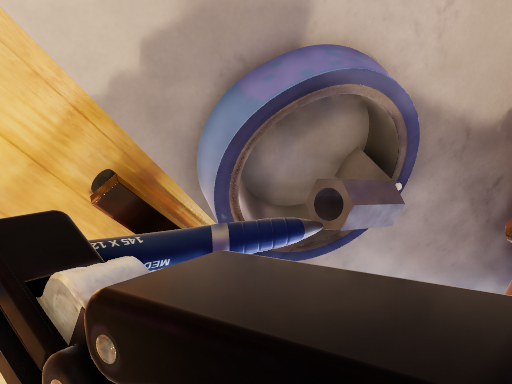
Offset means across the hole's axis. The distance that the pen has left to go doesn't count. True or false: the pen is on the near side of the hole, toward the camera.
False
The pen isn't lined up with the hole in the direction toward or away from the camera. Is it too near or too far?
Too far
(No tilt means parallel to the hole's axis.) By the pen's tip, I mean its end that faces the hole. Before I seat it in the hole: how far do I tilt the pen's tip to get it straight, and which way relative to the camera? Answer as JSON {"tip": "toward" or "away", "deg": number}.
{"tip": "away", "deg": 4}
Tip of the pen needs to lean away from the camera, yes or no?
Yes
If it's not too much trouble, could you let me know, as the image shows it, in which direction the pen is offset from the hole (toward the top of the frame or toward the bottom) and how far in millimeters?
Toward the bottom of the frame, 8.0 mm
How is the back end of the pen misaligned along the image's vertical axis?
Tilted down
